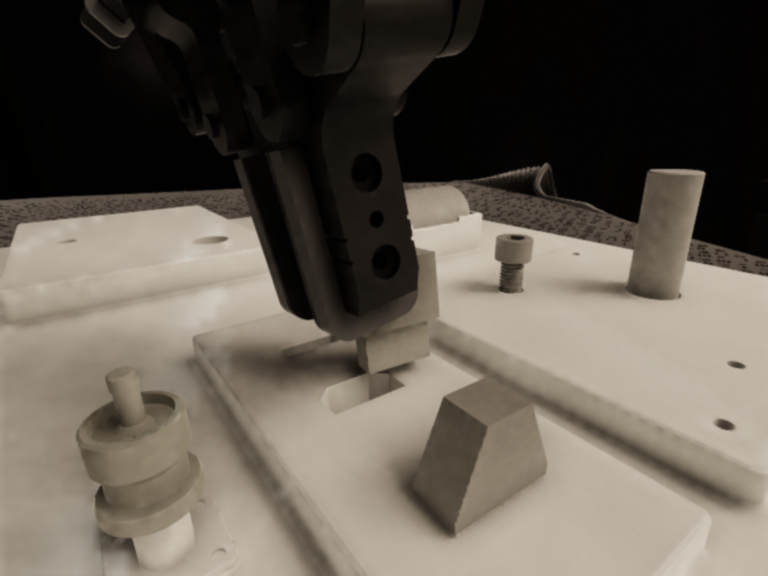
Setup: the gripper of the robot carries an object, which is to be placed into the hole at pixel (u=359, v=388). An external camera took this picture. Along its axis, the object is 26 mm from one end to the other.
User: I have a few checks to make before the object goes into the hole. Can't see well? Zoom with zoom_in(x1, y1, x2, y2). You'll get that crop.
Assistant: zoom_in(260, 300, 480, 520)
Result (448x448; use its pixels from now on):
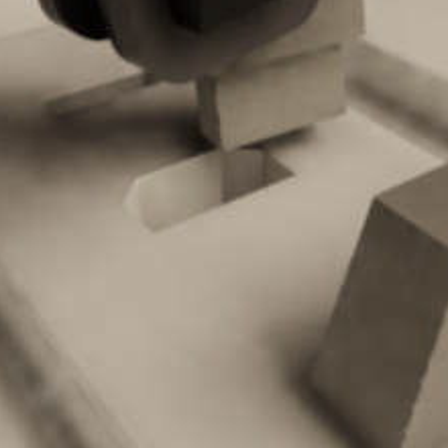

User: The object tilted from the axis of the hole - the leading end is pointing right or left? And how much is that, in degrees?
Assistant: 5° right

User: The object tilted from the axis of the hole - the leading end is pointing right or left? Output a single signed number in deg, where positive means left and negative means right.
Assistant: -5

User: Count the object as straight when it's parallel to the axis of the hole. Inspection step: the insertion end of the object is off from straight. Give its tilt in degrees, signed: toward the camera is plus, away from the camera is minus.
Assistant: 5°

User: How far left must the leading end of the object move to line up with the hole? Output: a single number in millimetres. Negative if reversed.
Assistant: +8

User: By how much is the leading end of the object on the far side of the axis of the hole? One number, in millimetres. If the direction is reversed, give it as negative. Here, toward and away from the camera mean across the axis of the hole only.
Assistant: +8

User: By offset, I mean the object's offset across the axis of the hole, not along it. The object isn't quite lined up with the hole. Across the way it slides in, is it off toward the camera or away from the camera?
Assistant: away
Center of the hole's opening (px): [203, 181]
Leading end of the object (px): [270, 120]
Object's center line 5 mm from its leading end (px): [266, 81]
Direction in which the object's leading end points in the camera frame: [0.10, 0.96, 0.26]
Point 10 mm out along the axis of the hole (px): [199, 102]
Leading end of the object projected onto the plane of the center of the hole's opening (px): [270, 142]
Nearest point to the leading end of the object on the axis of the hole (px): [202, 157]
